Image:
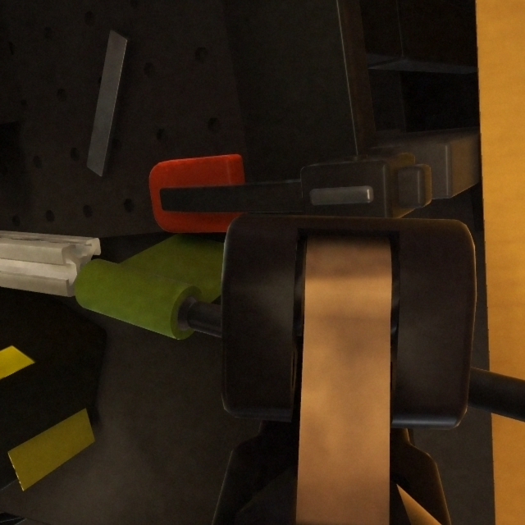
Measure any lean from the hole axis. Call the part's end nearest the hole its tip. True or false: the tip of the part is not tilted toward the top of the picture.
True
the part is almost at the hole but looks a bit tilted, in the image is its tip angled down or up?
its tip is angled down.
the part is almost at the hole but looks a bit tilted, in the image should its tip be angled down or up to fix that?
its tip should be angled up.
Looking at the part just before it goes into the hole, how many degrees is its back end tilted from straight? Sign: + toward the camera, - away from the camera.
+4.6°
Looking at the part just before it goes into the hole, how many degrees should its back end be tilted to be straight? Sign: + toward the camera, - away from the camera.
-4.6°
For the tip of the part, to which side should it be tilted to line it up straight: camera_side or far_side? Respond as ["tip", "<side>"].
["tip", "camera_side"]
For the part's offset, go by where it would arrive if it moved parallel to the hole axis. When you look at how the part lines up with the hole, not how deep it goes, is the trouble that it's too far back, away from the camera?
Yes
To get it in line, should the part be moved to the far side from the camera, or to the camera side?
To the camera side, 2.1 mm.
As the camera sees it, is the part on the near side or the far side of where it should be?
the far side
